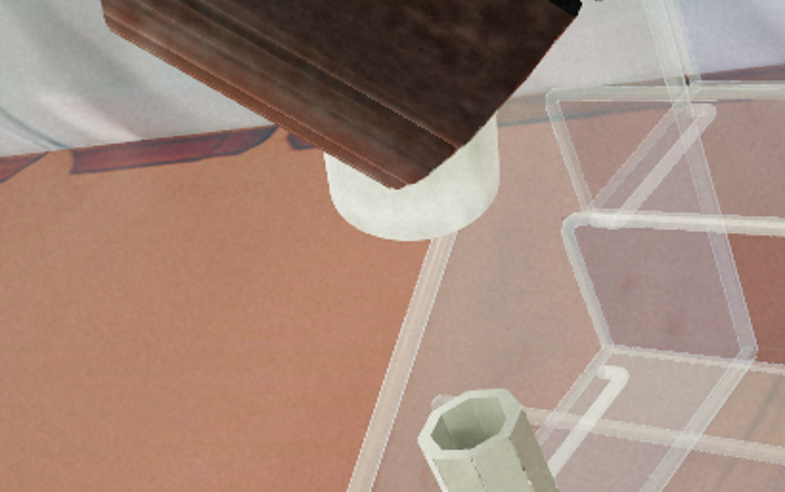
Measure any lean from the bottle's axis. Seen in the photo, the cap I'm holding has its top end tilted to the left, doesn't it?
No
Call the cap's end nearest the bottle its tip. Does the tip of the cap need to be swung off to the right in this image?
Yes.
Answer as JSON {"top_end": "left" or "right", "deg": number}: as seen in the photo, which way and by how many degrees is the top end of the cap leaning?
{"top_end": "right", "deg": 13}
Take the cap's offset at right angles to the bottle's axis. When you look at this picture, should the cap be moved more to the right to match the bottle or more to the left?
left
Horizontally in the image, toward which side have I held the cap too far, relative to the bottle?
The right.
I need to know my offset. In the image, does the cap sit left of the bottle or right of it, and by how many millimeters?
Right of it, 5 mm
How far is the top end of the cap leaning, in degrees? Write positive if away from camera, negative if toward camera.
-18°
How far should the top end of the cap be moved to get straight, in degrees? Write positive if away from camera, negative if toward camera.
+18°
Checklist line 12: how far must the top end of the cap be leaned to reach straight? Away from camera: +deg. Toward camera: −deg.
18°
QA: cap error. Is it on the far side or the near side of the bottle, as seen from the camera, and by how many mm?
Near side, 4 mm
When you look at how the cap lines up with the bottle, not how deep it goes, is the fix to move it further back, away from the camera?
Yes
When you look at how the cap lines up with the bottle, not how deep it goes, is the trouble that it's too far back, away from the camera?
No
